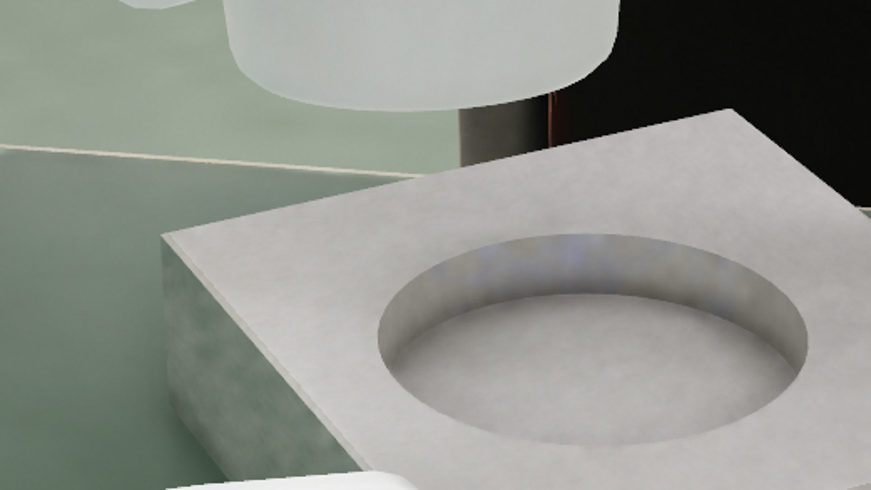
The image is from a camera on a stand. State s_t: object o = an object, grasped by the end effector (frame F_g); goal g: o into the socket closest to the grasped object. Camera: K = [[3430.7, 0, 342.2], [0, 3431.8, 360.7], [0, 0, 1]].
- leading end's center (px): (424, 66)
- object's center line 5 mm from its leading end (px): (423, 32)
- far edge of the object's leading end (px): (429, 20)
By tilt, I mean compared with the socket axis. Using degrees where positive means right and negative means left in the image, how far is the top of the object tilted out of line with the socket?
-2°
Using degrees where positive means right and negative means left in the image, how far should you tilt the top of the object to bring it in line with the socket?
2°
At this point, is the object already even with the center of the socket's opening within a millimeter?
no
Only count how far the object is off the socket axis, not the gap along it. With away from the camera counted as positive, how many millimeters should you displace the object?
-20.5 mm
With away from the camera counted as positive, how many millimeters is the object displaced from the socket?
20.5 mm
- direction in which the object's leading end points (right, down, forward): [0.04, 0.94, 0.35]
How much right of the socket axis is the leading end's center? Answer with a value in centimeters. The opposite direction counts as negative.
-2.38
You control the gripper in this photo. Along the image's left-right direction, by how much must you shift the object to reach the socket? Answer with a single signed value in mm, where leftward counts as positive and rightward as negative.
-23.8 mm
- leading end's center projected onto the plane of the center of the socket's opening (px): (426, 264)
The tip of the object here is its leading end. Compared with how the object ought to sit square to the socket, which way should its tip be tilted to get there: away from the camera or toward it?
Away from the camera
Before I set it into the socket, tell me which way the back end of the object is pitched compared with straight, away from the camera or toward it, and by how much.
Away from the camera by 10°
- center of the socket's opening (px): (592, 334)
